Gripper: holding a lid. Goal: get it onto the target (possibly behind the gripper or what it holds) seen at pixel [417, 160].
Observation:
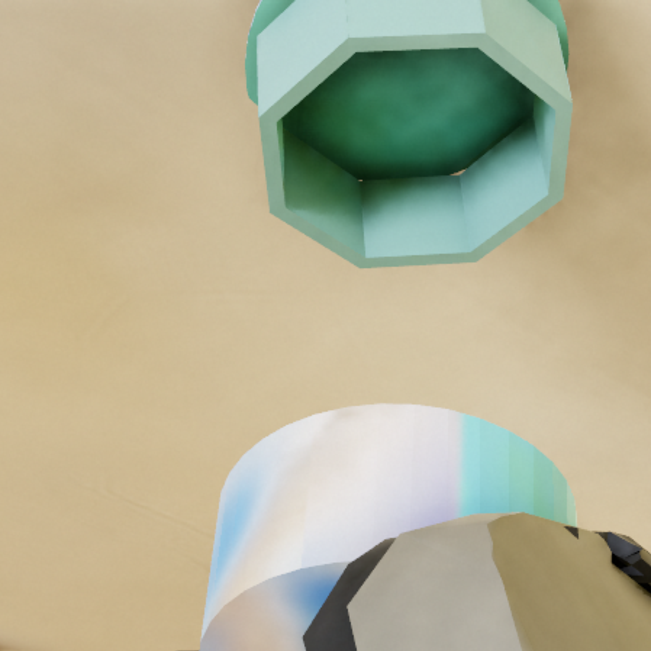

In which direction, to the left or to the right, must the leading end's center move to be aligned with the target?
Right

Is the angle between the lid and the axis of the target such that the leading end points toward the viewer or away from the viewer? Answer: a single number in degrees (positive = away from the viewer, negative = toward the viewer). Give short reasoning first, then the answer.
Leading end at (395, 524)
10 mm back along its center line: (391, 633)
If it were straight, that would be at (403, 631)
The difference has a component of 1.8 px away from the viewer
At about 6.42 px/mm, that's 1.8 / 6.42 = 0.3 mm
Its tail end leans asin(0.3 / 10) = 2° that way, so its leading end points toward the viewer
=> -2

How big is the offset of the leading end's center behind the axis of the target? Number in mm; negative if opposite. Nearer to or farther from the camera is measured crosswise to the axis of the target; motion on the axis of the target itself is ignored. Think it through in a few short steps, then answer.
Leading end at (395, 524), target at (417, 160)
Gap along the axis ≈ 27.4 mm
Pushed straight on, it lands at (379, 282)
Its miss has a component of 118.4 px away from the viewer
Scale that way ≈ 8.04 px/mm
Offset = 118.4 / 8.04 = 14.7 mm
=> 14.7
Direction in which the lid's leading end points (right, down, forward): [-0.01, -0.81, 0.59]
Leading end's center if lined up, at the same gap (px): (441, 409)
